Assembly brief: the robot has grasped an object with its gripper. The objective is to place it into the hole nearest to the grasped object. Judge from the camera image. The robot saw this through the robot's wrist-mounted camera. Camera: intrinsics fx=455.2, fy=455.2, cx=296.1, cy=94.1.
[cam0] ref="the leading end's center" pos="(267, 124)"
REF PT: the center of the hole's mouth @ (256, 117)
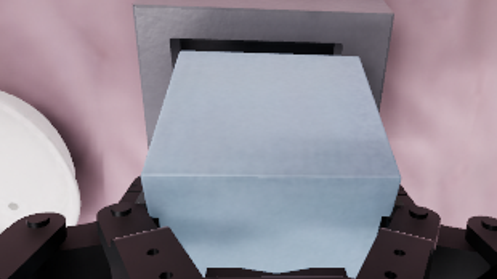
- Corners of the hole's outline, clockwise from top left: (169, 37), (342, 43), (328, 182), (180, 181)
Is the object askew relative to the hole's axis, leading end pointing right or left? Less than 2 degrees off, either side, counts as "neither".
neither
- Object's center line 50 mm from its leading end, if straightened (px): (268, 199)
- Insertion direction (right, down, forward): [-0.06, -0.45, 0.89]
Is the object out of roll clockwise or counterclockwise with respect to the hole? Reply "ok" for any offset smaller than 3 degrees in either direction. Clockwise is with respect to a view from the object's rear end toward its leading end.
ok
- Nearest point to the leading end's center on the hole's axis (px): (255, 124)
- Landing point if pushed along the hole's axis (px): (267, 117)
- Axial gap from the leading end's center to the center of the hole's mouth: 6.3 mm
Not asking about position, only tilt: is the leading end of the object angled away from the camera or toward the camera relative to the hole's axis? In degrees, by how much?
Toward, 7.4 degrees
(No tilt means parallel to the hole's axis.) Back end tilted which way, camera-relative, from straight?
Away from the camera.
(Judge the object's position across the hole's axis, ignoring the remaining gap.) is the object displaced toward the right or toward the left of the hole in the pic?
toward the right
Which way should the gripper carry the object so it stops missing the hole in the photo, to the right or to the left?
It should carry it to the left.
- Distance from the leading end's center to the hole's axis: 5.2 mm
